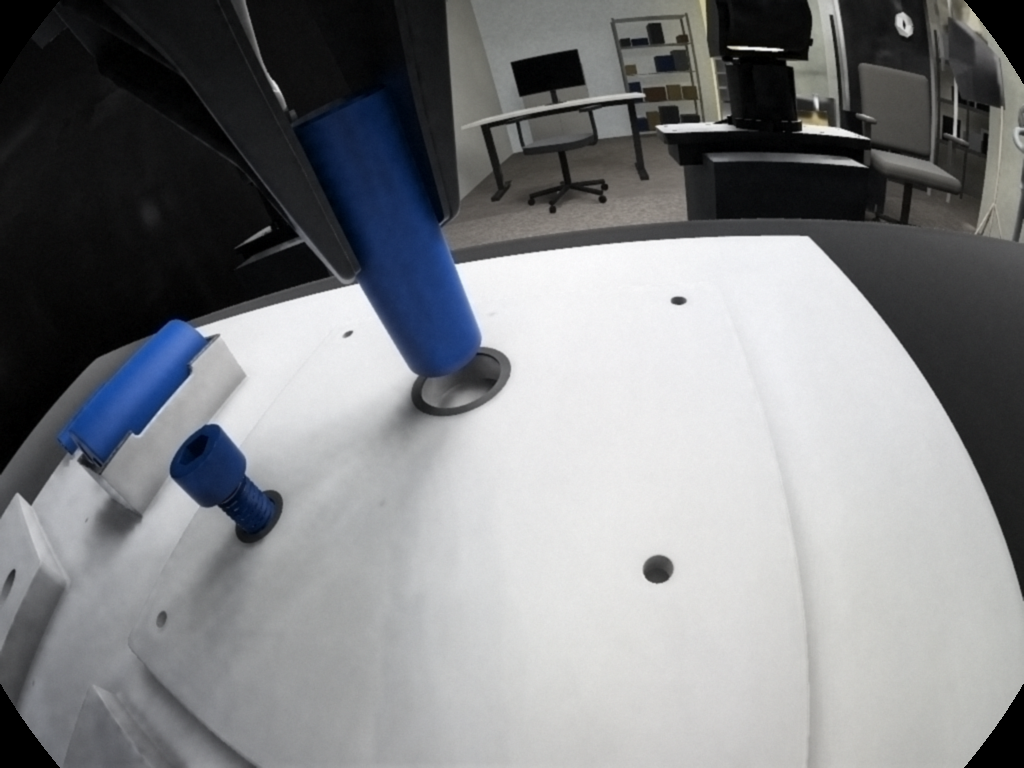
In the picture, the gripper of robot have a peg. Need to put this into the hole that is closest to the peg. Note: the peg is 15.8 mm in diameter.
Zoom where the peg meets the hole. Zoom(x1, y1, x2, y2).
zoom(230, 0, 750, 520)
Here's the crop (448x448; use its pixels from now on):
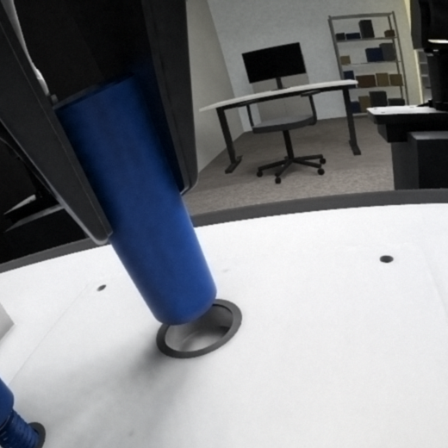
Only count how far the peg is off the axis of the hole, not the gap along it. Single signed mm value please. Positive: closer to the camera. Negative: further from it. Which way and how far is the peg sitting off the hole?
-2.2
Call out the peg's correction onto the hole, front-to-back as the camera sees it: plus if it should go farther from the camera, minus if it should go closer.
-2.2 mm
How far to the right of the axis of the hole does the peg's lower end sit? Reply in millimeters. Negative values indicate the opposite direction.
-0.6
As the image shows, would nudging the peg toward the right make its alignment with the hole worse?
No
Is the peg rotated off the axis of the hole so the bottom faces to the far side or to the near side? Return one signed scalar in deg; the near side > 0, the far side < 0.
-11
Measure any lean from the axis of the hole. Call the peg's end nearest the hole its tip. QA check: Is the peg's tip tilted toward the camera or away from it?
The tip is tilted 11° away from the camera.
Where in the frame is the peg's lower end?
(184,299)
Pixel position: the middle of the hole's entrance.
(198,326)
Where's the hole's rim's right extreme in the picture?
(231,311)
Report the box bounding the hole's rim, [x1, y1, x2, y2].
[164, 303, 233, 351]
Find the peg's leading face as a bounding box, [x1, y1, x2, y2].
[152, 275, 217, 326]
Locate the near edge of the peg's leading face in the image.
(193,322)
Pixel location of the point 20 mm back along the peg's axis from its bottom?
(150,230)
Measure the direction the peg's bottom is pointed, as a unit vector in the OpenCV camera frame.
[0.22, 0.61, 0.76]
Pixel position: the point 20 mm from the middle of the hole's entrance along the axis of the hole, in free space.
(168,252)
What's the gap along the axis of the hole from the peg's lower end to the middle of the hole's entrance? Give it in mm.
6.8 mm
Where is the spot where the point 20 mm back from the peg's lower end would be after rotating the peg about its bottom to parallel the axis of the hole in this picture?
(152,221)
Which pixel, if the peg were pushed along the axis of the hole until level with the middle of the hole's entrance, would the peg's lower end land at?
(193,322)
